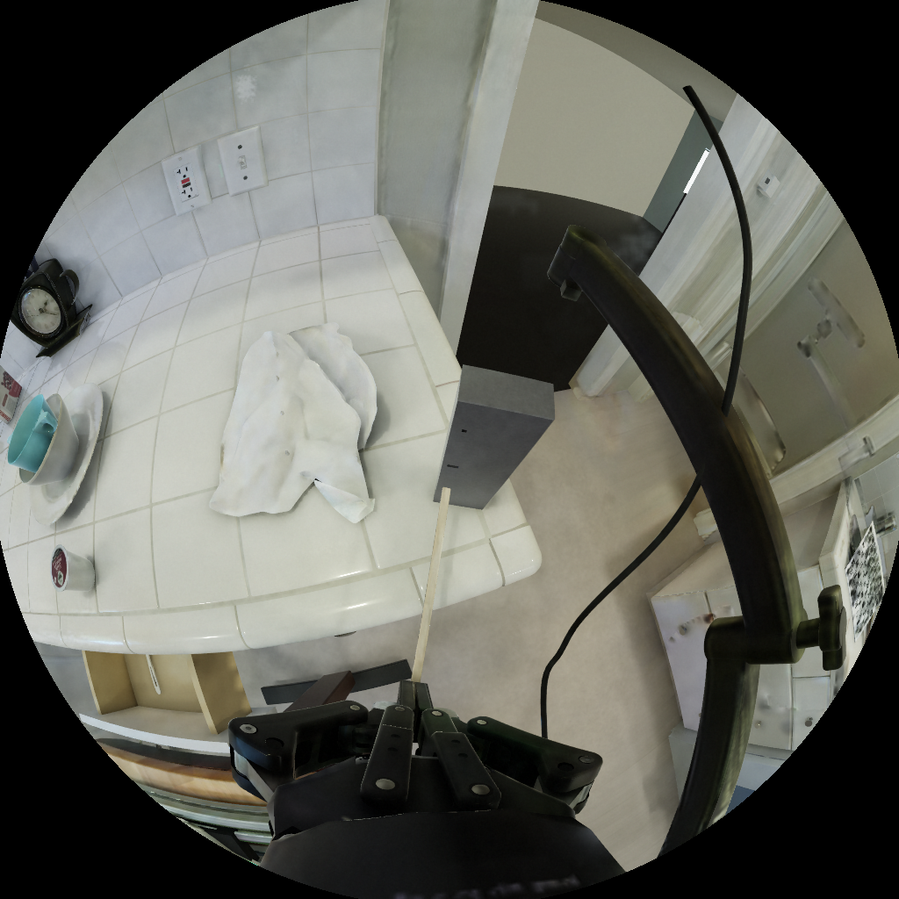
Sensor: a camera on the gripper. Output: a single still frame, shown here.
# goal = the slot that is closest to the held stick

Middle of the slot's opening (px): (452, 466)
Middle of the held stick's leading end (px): (446, 488)
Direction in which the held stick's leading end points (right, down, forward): [0.15, -0.89, 0.43]
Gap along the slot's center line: 10.9 mm
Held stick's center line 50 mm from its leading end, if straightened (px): (434, 569)
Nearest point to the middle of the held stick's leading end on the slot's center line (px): (450, 483)
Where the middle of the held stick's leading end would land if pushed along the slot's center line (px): (449, 471)

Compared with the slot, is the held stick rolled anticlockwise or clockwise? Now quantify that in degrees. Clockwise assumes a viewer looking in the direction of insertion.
Unclear from this view: somewhere between 49 deg clockwise and 5 deg anticlockwise. A closer look or another angle would help.

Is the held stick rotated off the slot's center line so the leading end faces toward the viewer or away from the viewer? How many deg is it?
Toward, 1 deg

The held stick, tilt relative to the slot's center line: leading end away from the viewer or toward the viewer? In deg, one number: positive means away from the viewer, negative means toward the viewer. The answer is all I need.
-1

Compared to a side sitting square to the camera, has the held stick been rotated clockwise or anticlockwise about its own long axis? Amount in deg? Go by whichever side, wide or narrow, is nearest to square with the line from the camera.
Can't tell exactly from this view: somewhere between 16 deg clockwise and 38 deg anticlockwise. A closer look or another angle would help.

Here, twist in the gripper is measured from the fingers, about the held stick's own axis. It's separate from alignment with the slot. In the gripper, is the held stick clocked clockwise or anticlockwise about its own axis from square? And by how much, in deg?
Unclear from this view: somewhere between 36 deg clockwise and 18 deg anticlockwise. I'd look again from closer, or from another side.

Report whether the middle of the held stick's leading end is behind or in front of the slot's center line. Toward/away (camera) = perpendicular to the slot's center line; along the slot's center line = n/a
Behind

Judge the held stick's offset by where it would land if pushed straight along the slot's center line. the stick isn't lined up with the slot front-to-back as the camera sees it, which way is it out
back, away from the camera
